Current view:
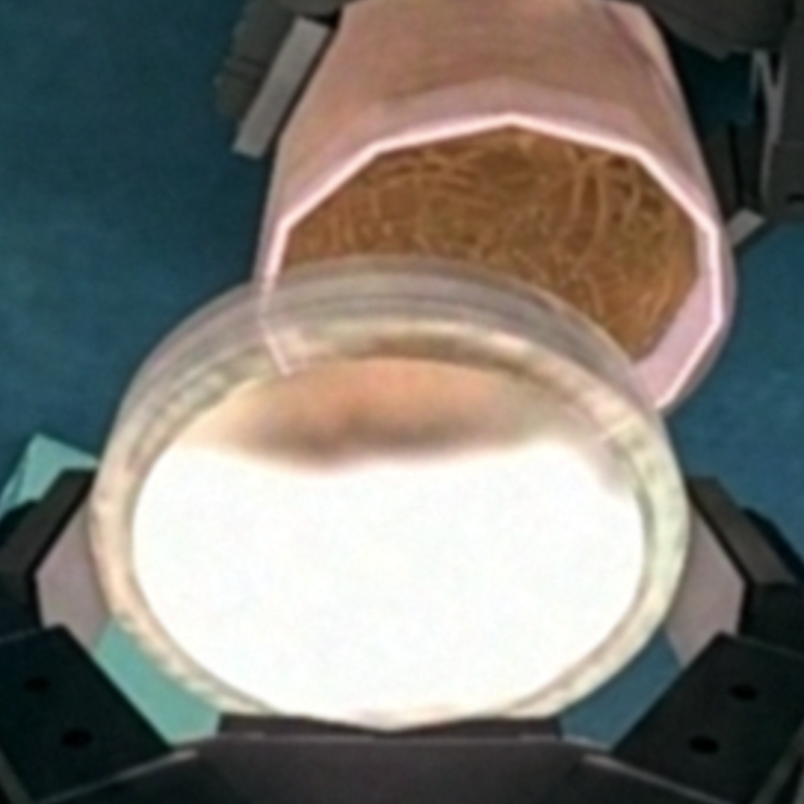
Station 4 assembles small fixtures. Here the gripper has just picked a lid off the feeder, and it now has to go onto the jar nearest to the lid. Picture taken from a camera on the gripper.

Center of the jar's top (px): (487, 319)
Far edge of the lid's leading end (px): (404, 680)
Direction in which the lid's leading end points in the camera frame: [0.01, -0.58, 0.81]
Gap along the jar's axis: 29.2 mm
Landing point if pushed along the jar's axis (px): (389, 364)
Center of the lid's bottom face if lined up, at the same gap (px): (500, 461)
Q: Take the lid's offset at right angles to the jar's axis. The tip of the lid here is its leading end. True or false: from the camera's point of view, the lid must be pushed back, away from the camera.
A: False
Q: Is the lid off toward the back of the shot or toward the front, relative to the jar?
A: Toward the back
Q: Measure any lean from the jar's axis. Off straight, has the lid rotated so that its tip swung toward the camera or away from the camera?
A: Away from the camera
